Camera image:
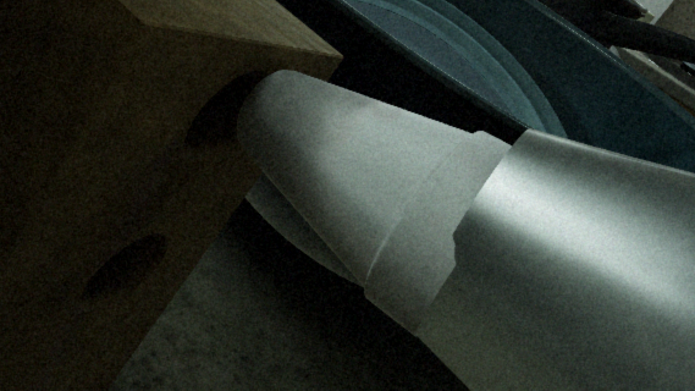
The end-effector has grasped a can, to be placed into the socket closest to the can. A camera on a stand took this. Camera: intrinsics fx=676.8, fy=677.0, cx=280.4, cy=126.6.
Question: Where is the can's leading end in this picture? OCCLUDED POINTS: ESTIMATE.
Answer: (258, 104)
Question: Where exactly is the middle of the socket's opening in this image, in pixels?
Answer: (230, 117)
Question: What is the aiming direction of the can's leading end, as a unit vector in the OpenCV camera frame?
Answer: [-0.78, -0.49, 0.40]
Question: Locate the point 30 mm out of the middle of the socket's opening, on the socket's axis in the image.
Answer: (342, 222)
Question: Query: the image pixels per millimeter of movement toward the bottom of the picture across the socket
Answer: 5.2
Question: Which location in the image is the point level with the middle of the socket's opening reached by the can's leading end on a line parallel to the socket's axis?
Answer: (249, 96)
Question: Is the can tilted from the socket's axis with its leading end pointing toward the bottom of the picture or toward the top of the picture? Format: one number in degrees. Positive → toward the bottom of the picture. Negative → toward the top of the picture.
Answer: 9.2
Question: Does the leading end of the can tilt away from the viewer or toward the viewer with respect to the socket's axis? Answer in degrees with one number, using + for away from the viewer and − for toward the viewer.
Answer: 3.3
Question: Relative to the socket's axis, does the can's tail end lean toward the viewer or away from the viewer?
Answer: toward
